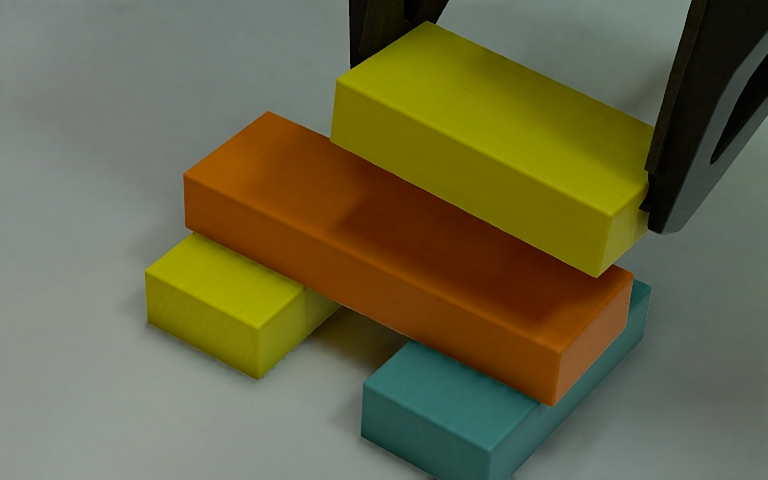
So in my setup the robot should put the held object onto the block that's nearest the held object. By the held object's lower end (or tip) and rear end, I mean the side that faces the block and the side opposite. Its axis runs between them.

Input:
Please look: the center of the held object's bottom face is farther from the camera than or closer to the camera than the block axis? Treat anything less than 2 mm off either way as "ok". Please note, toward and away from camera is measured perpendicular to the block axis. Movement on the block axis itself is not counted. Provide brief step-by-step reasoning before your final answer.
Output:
Lower end at [501, 174], block at [402, 221]
Gap along the axis ≈ 19.9 mm
Pushed straight on, it lands at [493, 256]
Its miss has a component of 27.6 px closer to the camera
Scale that way ≈ 3.22 px/mm
Offset = 27.6 / 3.22 = 8.6 mm
So: closer

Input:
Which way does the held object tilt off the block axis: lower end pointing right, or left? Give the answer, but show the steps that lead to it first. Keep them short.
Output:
Lower end at [501, 174]
10 mm back along its center line: [509, 130]
If it were straight, that would be at [505, 130]
The difference has a component of 3.6 px right
At about 5.48 px/mm, that's 3.6 / 5.48 = 0.7 mm
Its rear end leans asin(0.7 / 10) = 4° that way, so its lower end points left
So: left

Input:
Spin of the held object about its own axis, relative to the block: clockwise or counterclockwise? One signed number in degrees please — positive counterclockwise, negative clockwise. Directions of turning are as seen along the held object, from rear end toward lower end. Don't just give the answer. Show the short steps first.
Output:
Across its lower end, its midline runs from [374, 110] to [637, 242]
Matched to the block, that would run from [372, 111] to [639, 240]
So it's rolled about 1° clockwise
So: -1

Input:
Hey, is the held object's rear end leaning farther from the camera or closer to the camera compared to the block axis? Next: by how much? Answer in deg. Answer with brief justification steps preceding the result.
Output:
If it were straight, the held object would be seen about 53° from end-on
It's seen about 55° from end-on
Its rear end leans 55 - 53 = 2° farther from the camera, so its lower end points closer to the camera
So: farther, 2°

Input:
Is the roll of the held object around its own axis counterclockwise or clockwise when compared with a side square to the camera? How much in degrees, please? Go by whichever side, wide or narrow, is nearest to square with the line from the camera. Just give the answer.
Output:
clockwise, 27°

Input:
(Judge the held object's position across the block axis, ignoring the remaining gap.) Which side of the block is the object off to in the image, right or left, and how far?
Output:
Right, 18.0 mm

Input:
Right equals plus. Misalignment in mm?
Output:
18.0 mm

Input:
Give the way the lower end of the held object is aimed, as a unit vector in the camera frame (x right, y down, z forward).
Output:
[-0.11, 0.78, 0.61]

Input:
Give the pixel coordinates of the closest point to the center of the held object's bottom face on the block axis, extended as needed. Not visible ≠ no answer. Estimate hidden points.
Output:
[407, 139]
